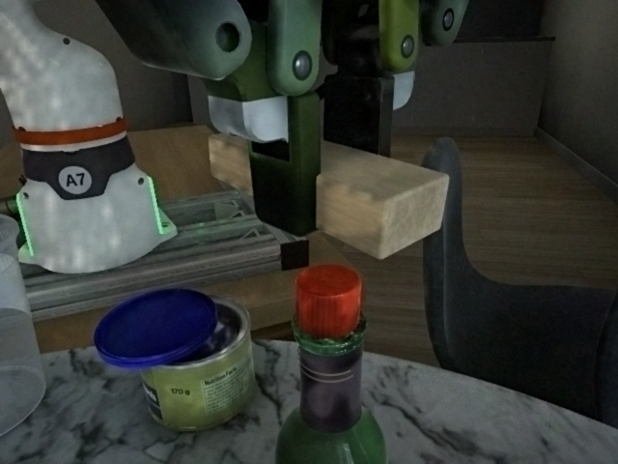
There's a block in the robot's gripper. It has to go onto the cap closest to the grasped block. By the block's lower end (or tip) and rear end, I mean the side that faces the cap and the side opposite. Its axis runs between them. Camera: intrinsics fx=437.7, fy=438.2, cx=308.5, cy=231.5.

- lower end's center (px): [312, 202]
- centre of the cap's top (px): [328, 278]
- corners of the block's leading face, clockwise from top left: [211, 180], [269, 164], [441, 229], [381, 263]
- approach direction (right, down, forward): [0.03, 0.91, 0.42]
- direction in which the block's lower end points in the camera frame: [0.01, 0.89, 0.46]
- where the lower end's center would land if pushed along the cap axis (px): [314, 287]
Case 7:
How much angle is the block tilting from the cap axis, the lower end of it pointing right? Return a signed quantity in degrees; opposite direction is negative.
-1
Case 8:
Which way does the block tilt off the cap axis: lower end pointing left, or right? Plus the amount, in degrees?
left, 1 degree
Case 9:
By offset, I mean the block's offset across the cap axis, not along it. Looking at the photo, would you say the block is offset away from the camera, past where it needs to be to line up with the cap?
No
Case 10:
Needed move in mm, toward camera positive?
-6.0 mm
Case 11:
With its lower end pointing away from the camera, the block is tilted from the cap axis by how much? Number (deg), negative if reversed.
3
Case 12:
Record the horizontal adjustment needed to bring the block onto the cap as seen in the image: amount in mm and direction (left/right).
5.0 mm right
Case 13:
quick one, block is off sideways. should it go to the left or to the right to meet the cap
to the right
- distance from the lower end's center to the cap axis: 7.8 mm
